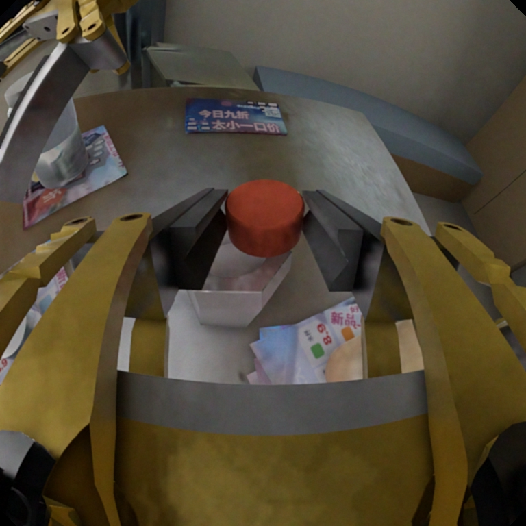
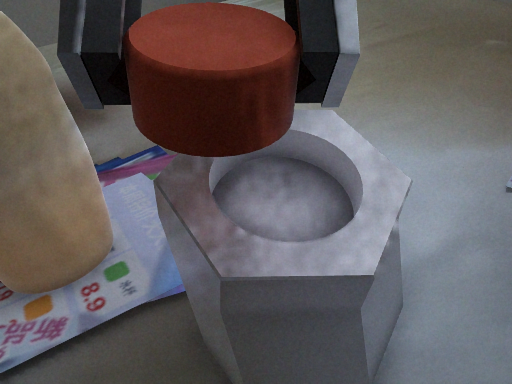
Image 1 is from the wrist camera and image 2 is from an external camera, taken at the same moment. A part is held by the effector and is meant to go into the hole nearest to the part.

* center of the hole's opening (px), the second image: [286, 179]

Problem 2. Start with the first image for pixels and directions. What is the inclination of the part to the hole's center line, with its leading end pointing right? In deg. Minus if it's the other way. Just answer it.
1

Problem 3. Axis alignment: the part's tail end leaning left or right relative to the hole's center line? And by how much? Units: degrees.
left, 1°
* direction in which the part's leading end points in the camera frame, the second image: [-0.05, 0.75, 0.66]
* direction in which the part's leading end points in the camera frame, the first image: [0.00, 0.61, 0.79]
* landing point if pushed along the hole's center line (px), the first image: [264, 256]
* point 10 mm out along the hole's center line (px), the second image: [290, 153]

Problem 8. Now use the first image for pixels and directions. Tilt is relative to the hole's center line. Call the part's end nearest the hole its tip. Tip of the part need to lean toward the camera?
Yes
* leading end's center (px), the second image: [214, 109]
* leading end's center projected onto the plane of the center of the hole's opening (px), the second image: [214, 167]
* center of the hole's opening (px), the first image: [232, 251]

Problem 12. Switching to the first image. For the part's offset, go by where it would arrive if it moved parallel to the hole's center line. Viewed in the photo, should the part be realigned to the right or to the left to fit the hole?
Left

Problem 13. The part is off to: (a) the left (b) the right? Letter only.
b

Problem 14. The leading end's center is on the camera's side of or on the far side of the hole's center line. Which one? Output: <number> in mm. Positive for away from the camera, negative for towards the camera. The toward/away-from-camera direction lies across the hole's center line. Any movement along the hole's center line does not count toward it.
-6.6

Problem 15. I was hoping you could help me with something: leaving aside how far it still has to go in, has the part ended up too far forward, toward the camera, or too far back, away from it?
forward
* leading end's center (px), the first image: [264, 229]
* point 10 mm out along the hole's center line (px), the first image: [230, 238]
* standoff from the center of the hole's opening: 20.8 mm
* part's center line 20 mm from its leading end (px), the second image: [213, 32]
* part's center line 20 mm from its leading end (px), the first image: [264, 200]
